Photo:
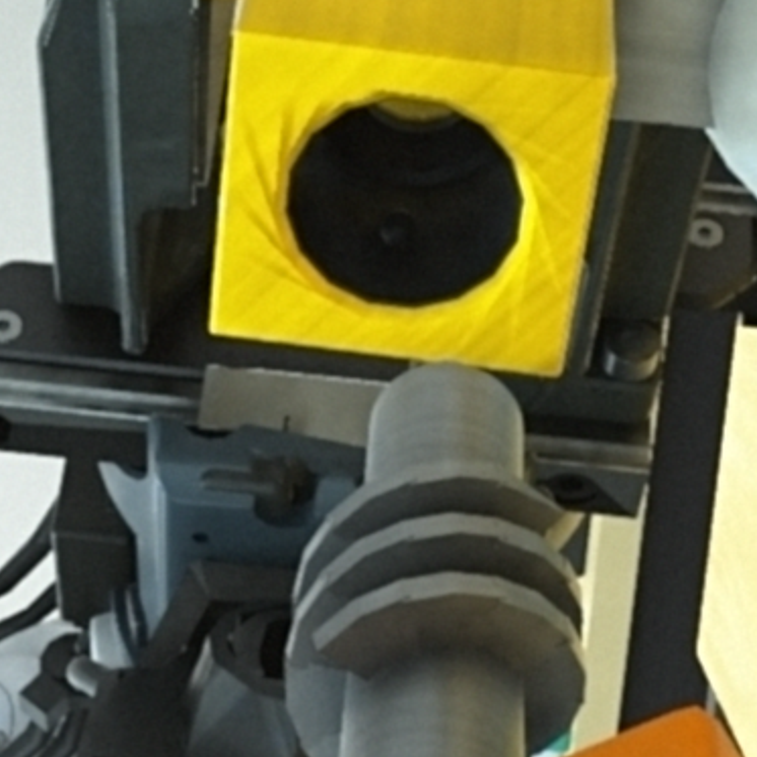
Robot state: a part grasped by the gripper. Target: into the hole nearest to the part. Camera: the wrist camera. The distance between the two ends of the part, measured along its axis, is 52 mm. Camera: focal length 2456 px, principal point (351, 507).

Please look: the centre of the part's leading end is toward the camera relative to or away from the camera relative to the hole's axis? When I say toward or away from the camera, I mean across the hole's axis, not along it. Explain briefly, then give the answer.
Leading end at (448, 380), hole at (402, 210)
Gap along the axis ≈ 18.9 mm
Pushed straight in, it lands at (457, 184)
Its miss has a component of 29.1 px toward the camera
Scale that way ≈ 16.27 px/mm
Offset = 29.1 / 16.27 = 1.8 mm
So: Toward

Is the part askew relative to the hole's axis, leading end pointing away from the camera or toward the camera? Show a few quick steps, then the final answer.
Leading end at (448, 380)
20 mm back along its center line: (437, 633)
If it were straight, that would be at (435, 651)
The difference has a component of 17.7 px toward the camera
At about 18.8 px/mm, that's 17.7 / 18.8 = 0.9 mm
Its tail end leans asin(0.9 / 20) = 3° that way, so its leading end points away from the camera
So: Away
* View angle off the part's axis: 31 degrees
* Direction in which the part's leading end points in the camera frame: [0.06, -0.56, 0.83]
